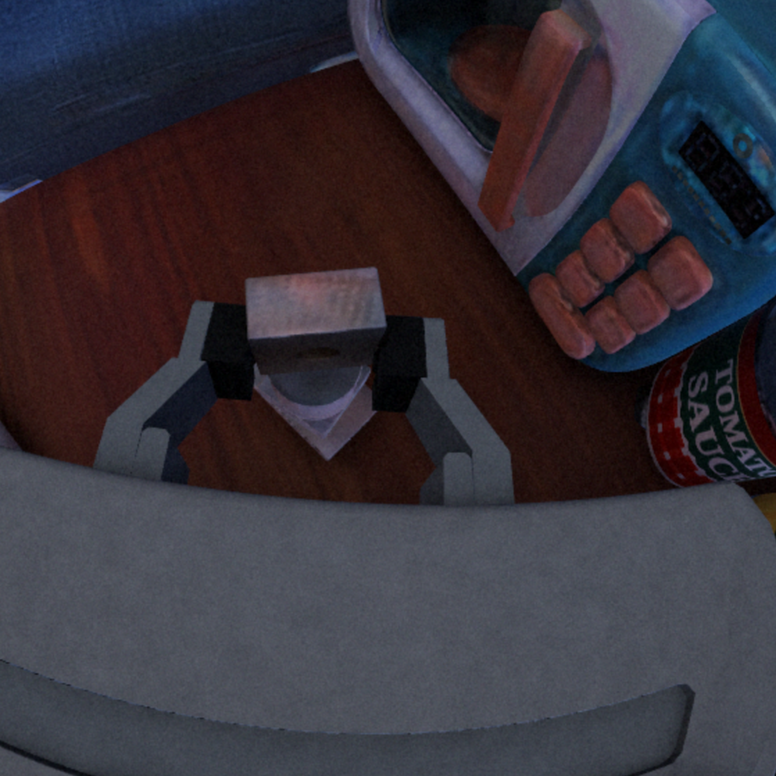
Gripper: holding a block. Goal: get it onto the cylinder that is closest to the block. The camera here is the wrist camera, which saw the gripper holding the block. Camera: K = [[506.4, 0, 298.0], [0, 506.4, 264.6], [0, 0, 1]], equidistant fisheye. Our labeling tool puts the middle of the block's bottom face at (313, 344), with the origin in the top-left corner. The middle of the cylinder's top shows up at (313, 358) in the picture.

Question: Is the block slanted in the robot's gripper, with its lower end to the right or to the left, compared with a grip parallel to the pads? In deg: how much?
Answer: 0 degrees
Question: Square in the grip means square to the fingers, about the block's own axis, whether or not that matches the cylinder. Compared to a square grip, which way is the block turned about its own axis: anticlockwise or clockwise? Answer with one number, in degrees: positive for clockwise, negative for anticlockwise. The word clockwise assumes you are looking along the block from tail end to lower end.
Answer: -10
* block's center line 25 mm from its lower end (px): (314, 308)
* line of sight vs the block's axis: 18 degrees
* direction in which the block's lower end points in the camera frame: [0.02, 0.46, 0.89]
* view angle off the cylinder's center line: 14 degrees
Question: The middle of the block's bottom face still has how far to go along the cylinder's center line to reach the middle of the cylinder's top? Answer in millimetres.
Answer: Can't tell exactly from nearly end-on: about 5 to 21 mm. A look from the side would help.
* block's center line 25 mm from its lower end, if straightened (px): (313, 313)
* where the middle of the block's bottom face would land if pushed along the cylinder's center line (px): (313, 360)
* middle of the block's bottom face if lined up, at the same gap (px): (313, 343)
